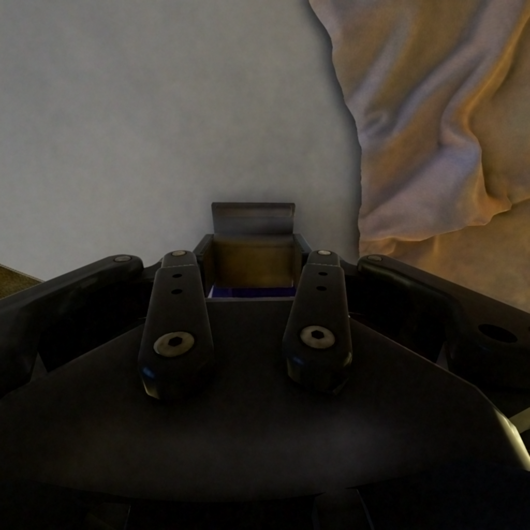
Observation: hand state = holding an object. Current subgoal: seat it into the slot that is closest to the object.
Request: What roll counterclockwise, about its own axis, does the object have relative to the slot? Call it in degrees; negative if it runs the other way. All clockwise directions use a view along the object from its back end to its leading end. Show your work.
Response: Across its leading end, its midline runs from [217, 278] to [290, 277]
Matched to the slot, that would run from [217, 278] to [290, 277]
So it's rolled about 0°
Answer: 0
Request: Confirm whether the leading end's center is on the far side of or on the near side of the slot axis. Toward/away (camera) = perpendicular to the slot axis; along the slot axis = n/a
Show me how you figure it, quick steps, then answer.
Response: Leading end at [254, 277], slot at [266, 283]
Gap along the axis ≈ 3.1 mm
Pushed straight in, it lands at [254, 281]
Its miss has a component of 2.0 px to the far side
Scale that way ≈ 1.2 px/mm
Offset = 2.0 / 1.2 = 1.7 mm
Answer: Far side
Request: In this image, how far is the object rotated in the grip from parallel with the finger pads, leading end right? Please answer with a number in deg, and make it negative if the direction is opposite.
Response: 0
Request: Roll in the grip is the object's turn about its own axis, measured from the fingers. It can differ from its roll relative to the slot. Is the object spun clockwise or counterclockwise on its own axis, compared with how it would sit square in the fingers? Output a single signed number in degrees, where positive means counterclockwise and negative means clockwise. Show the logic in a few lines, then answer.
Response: Across its leading end, its midline runs from [217, 278] to [290, 277]
Square in the fingers, that would run from [217, 277] to [290, 277]
So it's rolled about 1° counterclockwise
Answer: 1
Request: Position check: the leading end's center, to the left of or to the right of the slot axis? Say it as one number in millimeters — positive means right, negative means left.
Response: -7.2
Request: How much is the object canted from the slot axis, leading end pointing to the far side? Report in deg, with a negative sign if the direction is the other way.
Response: -5
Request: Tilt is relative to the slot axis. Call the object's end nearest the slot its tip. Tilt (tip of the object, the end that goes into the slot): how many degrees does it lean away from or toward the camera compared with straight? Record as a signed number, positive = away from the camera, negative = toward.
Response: -5°
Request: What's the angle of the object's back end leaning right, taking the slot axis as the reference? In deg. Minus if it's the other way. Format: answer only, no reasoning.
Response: 1
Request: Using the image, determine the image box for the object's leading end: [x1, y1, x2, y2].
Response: [215, 267, 292, 289]
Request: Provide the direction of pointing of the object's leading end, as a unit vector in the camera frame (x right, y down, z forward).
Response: [-0.03, 0.81, 0.58]
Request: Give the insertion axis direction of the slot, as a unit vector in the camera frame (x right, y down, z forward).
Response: [-0.02, 0.76, 0.65]
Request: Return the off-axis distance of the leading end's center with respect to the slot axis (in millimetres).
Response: 7.4
